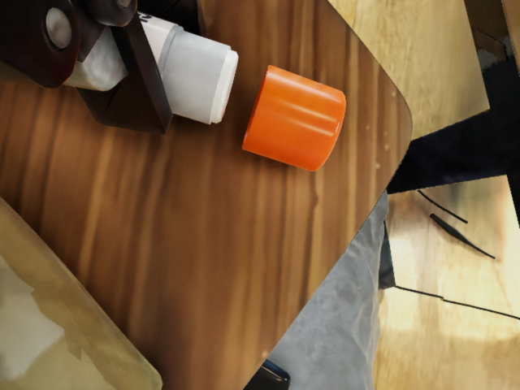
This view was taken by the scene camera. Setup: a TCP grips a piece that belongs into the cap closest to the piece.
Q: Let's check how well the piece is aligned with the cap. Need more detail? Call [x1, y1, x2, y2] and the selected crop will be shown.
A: [130, 30, 300, 200]
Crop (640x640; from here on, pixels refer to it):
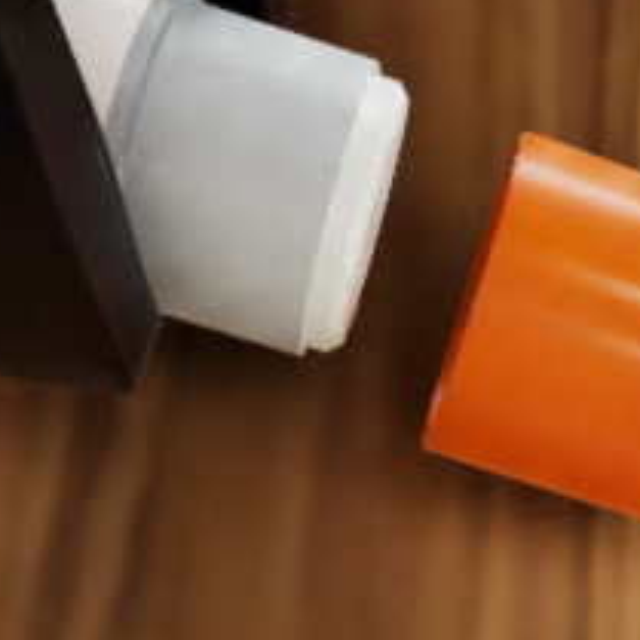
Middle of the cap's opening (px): [470, 294]
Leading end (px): [376, 225]
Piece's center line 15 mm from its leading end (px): [201, 169]
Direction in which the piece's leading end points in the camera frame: [0.96, 0.27, 0.11]
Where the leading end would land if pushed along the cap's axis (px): [480, 261]
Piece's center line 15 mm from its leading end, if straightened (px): [202, 164]
